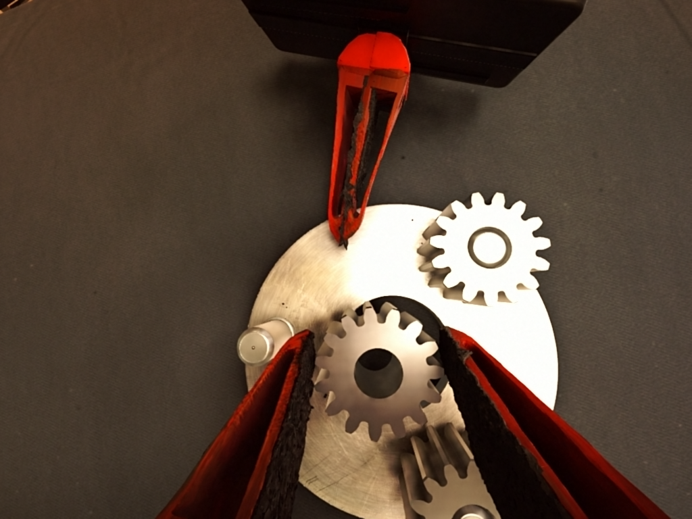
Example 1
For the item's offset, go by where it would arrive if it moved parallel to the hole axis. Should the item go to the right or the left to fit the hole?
It should go to the right.

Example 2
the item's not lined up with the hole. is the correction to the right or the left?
to the right

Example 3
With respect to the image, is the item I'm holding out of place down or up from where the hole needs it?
up

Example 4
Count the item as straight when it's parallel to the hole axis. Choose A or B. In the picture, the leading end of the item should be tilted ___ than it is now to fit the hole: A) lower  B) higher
A

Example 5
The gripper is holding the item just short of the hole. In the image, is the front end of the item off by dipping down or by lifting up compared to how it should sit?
up
